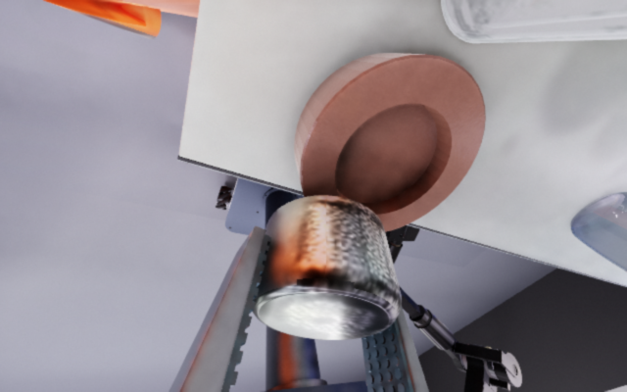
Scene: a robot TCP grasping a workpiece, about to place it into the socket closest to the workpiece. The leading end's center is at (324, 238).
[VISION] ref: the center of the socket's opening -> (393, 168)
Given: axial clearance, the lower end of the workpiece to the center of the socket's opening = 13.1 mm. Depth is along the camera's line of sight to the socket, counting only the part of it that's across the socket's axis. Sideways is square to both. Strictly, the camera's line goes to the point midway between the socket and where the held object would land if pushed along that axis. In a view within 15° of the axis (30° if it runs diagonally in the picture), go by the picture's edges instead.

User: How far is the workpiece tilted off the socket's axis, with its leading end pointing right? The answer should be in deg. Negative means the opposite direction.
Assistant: 14
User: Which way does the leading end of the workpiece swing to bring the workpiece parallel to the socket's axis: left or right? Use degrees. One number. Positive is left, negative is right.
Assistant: 14
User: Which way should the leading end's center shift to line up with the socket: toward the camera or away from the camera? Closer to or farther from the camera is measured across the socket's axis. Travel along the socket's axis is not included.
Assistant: toward
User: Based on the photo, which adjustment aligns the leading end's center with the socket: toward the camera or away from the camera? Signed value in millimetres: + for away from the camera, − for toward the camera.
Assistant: -9
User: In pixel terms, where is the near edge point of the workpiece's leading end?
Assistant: (292, 199)
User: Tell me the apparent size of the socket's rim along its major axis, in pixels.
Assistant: 131
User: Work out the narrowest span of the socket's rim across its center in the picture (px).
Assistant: 93
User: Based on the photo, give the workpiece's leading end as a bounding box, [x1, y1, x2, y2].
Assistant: [266, 194, 384, 268]
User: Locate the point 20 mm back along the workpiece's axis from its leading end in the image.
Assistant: (323, 272)
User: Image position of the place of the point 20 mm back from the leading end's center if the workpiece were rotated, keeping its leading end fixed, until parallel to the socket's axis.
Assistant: (333, 269)
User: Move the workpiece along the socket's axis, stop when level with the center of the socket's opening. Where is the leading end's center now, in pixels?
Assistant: (319, 222)
